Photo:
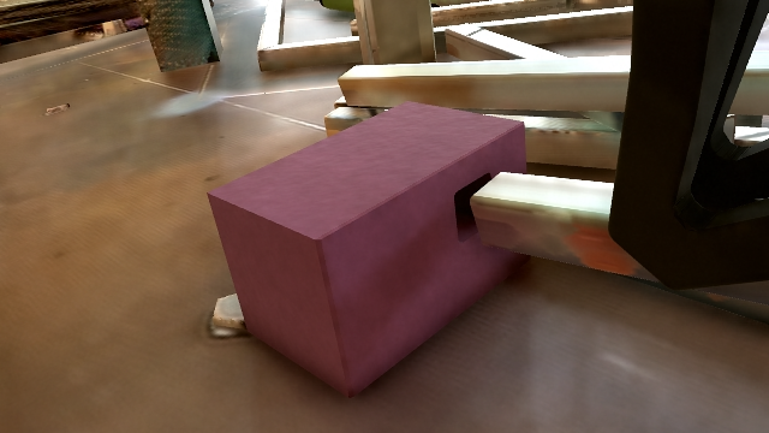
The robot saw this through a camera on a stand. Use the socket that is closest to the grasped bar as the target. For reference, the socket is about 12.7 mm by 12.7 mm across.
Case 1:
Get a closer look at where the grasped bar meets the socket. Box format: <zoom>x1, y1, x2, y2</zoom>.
<zoom>400, 60, 630, 290</zoom>
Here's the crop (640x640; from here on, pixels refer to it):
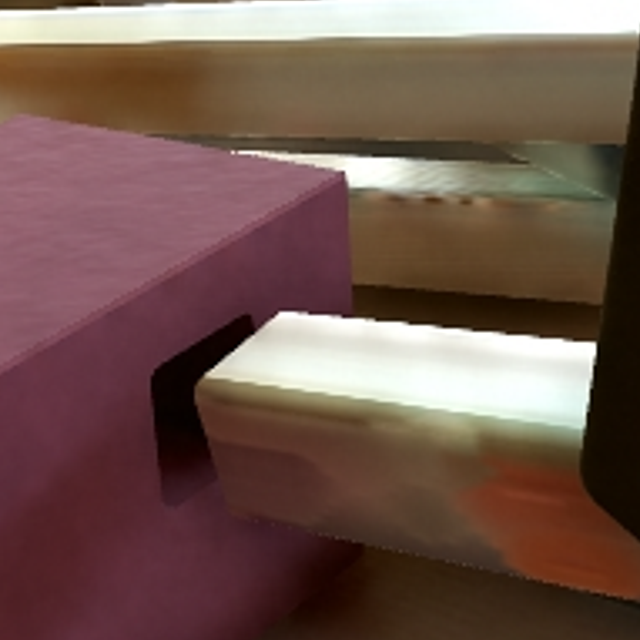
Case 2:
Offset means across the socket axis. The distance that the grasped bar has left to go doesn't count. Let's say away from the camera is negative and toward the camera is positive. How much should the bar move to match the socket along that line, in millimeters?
-2.5 mm
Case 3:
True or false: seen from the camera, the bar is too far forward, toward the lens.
True
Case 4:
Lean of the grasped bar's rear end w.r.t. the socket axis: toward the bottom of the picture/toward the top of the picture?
up
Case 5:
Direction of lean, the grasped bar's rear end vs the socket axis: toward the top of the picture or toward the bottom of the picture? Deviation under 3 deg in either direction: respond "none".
up
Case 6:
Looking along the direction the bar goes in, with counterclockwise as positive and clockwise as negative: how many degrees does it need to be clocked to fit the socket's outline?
-7°
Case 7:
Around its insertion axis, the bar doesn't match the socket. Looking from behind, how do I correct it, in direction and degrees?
Clockwise by 7°
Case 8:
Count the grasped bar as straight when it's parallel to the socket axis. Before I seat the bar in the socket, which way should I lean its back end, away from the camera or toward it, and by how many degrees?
Away from the camera, by 5 degrees.
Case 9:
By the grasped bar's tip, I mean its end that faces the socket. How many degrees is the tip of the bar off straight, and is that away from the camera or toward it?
5°, away from the camera
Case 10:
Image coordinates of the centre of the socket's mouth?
(208, 411)
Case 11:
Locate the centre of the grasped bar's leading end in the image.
(260, 414)
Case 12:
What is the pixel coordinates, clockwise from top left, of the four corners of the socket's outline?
(149, 371), (252, 308), (262, 448), (163, 515)
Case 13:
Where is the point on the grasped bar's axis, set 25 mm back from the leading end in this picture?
(558, 460)
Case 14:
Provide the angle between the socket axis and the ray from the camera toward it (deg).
54 deg
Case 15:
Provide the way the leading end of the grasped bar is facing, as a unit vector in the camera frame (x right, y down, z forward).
[-0.66, -0.13, 0.74]
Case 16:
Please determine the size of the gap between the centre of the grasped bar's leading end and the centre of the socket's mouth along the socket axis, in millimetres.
6.4 mm
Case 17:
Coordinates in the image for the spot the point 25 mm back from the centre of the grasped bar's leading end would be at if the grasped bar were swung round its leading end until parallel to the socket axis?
(562, 503)
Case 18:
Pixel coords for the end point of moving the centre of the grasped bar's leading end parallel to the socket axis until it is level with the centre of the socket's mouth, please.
(194, 394)
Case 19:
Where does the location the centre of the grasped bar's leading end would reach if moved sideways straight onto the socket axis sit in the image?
(273, 431)
